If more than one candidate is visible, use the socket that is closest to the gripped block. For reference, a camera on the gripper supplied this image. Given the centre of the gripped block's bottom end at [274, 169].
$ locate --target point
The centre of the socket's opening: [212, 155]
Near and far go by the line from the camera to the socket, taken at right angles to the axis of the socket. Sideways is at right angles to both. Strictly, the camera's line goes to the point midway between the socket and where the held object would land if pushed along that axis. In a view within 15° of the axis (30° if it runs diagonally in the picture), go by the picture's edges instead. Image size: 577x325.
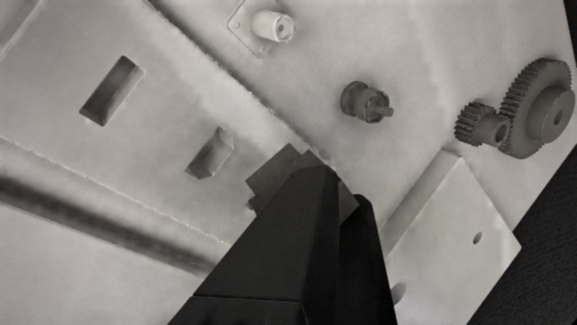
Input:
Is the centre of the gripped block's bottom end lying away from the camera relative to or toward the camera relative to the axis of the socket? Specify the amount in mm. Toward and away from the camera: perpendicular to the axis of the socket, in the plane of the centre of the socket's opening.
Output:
1.2 mm away
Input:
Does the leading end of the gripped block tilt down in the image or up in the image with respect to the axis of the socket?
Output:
up
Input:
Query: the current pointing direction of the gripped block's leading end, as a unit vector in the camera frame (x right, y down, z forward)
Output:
[-0.43, -0.47, 0.77]
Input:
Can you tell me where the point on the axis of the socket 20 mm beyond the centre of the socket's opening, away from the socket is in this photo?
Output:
[238, 180]
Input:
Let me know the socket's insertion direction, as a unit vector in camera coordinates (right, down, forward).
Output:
[-0.54, -0.38, 0.75]
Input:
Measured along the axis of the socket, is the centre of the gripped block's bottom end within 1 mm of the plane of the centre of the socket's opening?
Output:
no
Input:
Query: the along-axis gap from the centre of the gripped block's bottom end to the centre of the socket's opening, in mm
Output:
27.9
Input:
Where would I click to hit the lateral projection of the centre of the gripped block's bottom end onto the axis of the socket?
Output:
[251, 192]
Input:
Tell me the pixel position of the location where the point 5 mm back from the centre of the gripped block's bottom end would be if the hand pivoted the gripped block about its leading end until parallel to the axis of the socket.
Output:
[283, 177]
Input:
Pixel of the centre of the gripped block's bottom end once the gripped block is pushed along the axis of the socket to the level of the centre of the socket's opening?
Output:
[232, 137]
